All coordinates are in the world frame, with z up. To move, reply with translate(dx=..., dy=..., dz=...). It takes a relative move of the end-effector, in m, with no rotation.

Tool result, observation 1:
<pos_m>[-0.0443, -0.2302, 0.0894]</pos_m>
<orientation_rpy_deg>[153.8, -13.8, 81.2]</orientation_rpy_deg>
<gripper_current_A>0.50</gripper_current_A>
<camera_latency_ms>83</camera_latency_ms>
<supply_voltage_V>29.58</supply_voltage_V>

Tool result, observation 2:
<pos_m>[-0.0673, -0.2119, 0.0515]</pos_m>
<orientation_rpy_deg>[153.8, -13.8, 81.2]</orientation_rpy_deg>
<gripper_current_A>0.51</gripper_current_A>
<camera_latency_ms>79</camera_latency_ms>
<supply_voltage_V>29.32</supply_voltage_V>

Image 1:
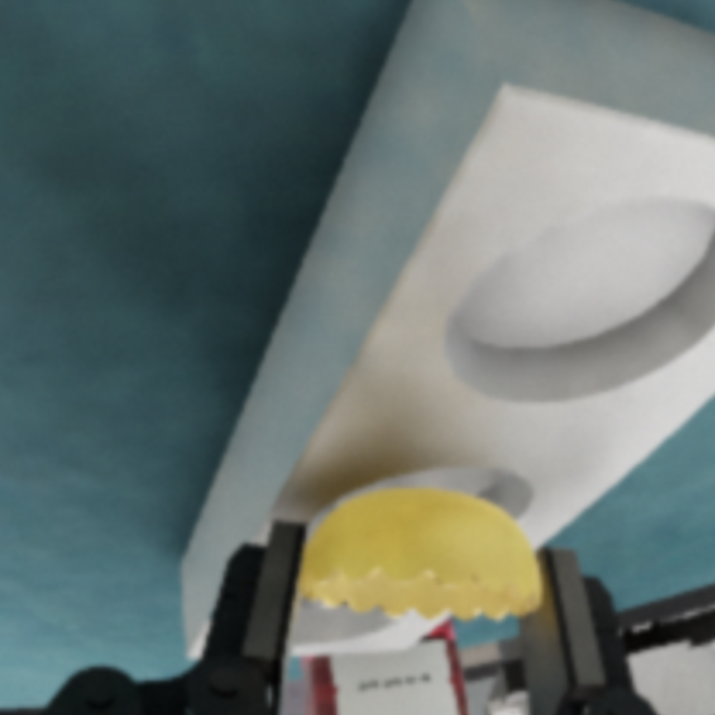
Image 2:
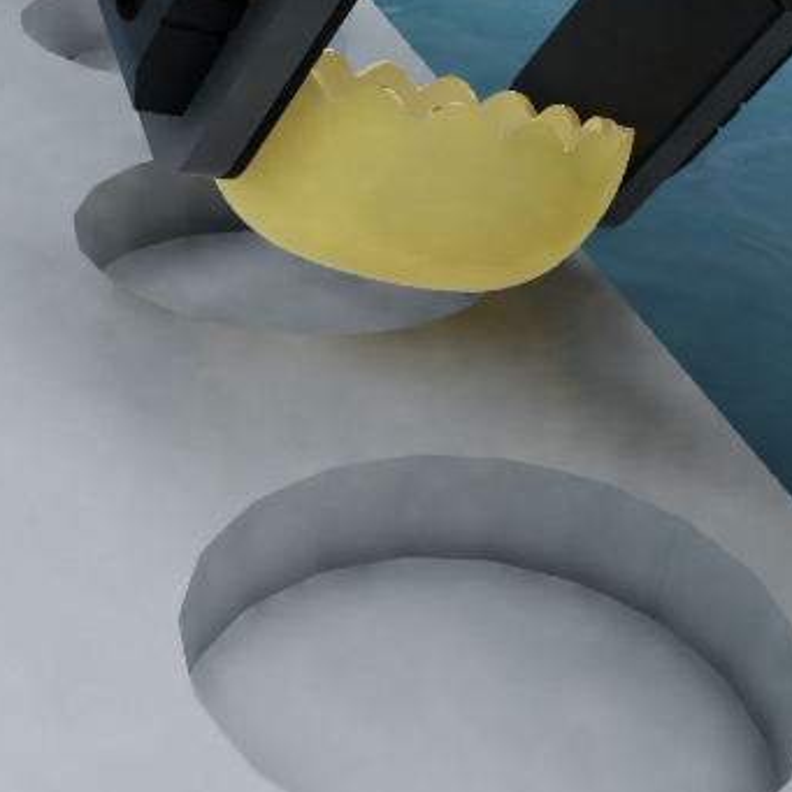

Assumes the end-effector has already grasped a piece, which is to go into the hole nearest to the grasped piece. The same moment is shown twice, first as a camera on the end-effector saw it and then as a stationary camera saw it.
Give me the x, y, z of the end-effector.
[-0.0673, -0.2119, 0.0515]
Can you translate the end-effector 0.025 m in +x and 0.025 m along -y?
translate(dx=0.0250, dy=-0.0250, dz=0.0000)
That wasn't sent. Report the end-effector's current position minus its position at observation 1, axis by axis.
[-0.0230, 0.0183, -0.0379]
